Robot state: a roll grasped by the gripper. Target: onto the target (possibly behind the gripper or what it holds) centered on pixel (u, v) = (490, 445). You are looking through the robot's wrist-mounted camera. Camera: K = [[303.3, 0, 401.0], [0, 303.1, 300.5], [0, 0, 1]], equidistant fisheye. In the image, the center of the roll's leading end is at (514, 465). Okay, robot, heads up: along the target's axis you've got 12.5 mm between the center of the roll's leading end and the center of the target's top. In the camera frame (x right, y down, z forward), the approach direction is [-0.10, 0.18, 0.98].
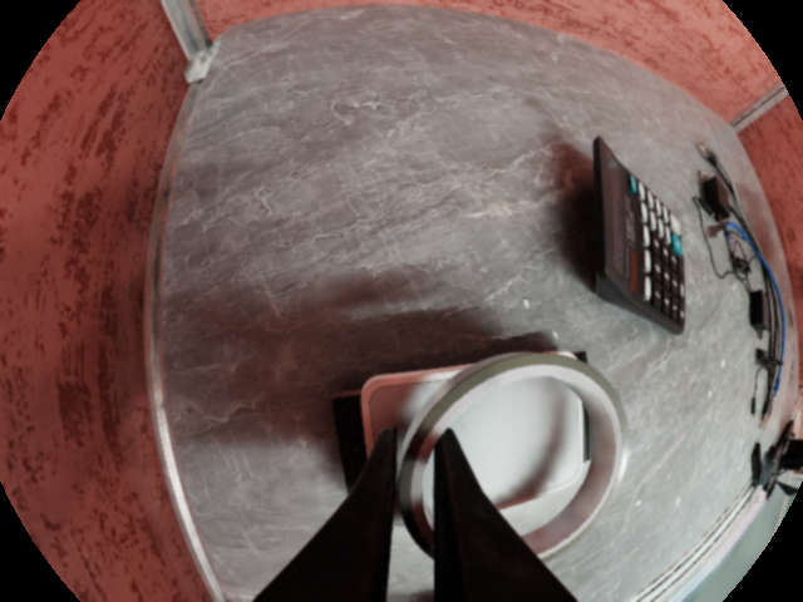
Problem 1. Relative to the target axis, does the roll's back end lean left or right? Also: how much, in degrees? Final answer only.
6° left
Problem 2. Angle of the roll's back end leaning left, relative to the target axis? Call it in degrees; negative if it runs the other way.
+6
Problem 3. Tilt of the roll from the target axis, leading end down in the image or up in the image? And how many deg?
2° up
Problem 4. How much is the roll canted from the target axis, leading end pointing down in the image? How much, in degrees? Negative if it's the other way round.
-2
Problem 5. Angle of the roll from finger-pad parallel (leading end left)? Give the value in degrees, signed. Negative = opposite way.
+3
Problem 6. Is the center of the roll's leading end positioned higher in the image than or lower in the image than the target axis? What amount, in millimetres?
6.1 mm lower
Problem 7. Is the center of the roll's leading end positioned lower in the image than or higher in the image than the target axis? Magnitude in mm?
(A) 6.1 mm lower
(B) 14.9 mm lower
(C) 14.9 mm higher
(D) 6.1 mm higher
A
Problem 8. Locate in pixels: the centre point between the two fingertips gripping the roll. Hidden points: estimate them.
(418, 443)
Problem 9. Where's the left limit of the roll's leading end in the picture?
(398, 472)
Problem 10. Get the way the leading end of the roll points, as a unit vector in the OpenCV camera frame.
[0.00, 0.15, 0.99]
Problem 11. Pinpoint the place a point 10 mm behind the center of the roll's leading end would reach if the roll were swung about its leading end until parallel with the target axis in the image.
(526, 473)
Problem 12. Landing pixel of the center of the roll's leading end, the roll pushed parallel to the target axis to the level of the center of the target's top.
(501, 456)
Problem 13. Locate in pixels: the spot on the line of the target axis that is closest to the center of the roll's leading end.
(502, 453)
